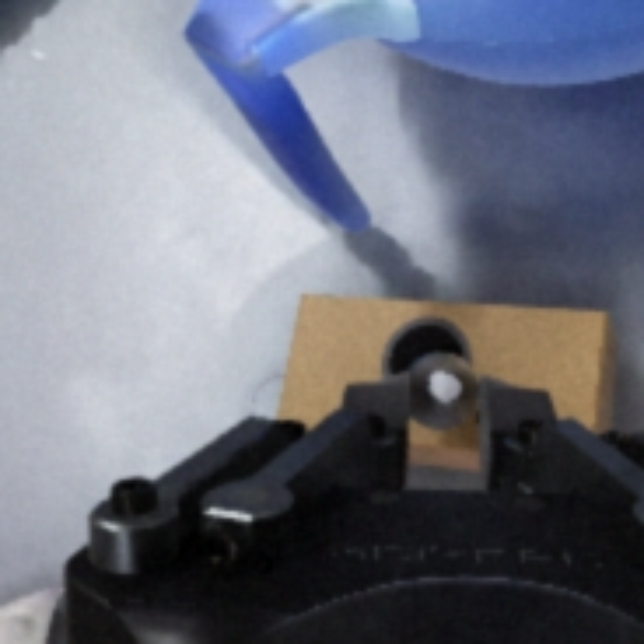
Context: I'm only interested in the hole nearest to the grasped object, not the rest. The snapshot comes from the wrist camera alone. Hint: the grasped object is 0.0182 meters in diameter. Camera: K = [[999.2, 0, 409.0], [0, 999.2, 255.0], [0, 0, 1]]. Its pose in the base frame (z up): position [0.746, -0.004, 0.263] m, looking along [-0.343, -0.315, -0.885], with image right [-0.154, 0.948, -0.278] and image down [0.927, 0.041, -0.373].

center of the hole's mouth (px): [426, 361]
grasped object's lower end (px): [439, 390]
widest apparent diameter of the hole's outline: 77 px
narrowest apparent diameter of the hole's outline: 71 px
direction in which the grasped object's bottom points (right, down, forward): [-0.01, 0.16, 0.99]
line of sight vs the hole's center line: 23°
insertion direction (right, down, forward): [0.28, 0.37, 0.88]
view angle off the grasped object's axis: 3°
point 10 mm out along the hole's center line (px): [415, 349]
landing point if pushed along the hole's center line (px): [452, 403]
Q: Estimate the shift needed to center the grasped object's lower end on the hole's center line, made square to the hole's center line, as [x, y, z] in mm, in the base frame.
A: [-10.2, -8.5, 0.0]
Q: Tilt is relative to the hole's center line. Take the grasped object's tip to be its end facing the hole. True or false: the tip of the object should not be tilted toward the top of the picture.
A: True
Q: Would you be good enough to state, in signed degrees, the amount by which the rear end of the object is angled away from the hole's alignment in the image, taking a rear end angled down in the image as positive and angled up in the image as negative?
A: +13°
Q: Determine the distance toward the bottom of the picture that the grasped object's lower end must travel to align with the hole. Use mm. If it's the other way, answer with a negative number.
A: -11.5
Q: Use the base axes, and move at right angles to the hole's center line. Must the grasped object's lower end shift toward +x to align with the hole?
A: no
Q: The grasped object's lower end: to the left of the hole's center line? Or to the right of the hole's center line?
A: right
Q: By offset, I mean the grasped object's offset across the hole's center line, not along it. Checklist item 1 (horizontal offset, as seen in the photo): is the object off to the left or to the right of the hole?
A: Right
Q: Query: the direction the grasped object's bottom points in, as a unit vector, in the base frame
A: [-0.18, -0.31, -0.93]
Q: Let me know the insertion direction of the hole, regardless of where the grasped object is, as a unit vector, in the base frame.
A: [0.00, 0.00, -1.00]
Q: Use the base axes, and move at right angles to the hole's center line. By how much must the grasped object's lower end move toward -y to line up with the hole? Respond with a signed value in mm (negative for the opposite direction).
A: 8.5
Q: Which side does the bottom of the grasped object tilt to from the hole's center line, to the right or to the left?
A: left
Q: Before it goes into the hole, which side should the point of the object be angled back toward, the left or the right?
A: It should be angled back toward the right.
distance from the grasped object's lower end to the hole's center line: 13.3 mm
